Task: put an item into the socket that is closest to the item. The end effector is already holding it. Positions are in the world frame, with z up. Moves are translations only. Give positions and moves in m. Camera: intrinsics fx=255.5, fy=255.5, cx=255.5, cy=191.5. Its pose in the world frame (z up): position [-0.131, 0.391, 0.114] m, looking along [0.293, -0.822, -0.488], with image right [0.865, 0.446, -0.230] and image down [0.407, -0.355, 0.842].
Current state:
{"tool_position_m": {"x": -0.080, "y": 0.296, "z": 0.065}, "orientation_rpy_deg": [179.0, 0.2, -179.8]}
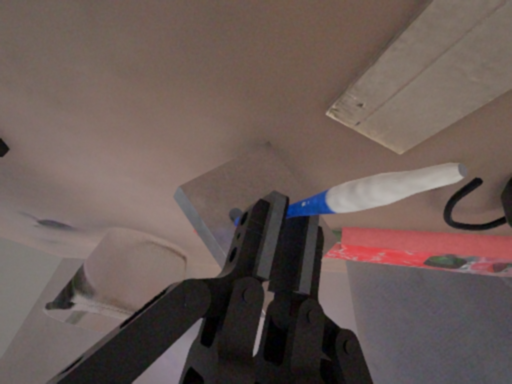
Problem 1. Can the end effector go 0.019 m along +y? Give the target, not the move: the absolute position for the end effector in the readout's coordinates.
{"x": -0.080, "y": 0.315, "z": 0.065}
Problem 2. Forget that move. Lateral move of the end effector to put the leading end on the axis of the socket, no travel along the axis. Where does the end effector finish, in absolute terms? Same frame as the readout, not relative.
{"x": -0.080, "y": 0.296, "z": 0.057}
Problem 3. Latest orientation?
[179.0, 0.2, -179.8]
